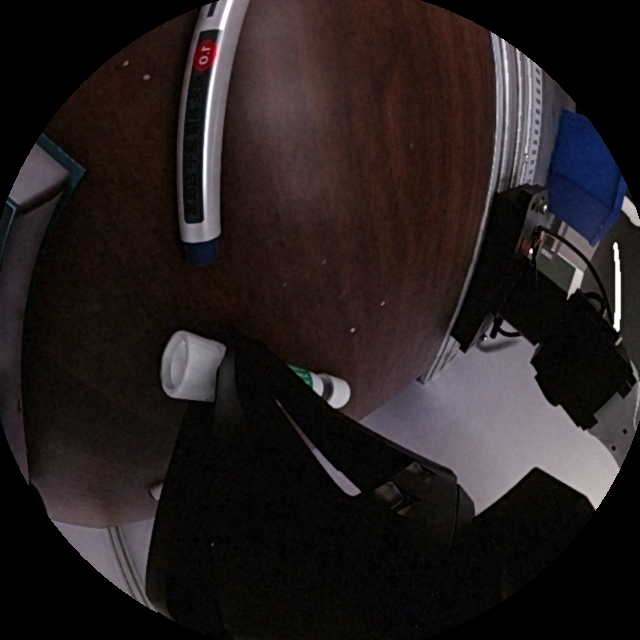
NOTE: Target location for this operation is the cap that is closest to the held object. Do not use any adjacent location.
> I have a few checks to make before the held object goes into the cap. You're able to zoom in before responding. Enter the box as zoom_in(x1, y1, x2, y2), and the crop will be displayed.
zoom_in(270, 320, 370, 420)
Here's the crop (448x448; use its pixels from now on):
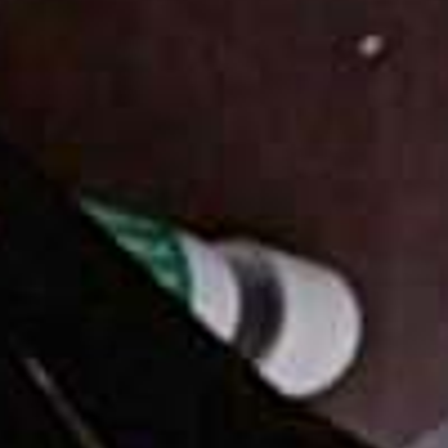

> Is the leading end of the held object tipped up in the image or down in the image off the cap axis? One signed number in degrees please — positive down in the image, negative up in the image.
-3

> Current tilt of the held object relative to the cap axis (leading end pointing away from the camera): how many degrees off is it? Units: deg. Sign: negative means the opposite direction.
4

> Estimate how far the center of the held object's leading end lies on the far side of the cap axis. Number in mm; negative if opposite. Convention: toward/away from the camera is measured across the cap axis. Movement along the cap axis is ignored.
-2.5

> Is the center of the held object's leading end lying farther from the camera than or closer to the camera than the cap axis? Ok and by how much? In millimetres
2.5 mm closer
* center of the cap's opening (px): (219, 311)
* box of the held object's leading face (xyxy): [131, 241, 242, 368]
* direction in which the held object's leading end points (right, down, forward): [0.47, 0.31, 0.82]
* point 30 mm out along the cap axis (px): (63, 277)
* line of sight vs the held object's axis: 31°
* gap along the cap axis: 11.2 mm
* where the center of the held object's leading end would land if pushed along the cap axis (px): (235, 315)
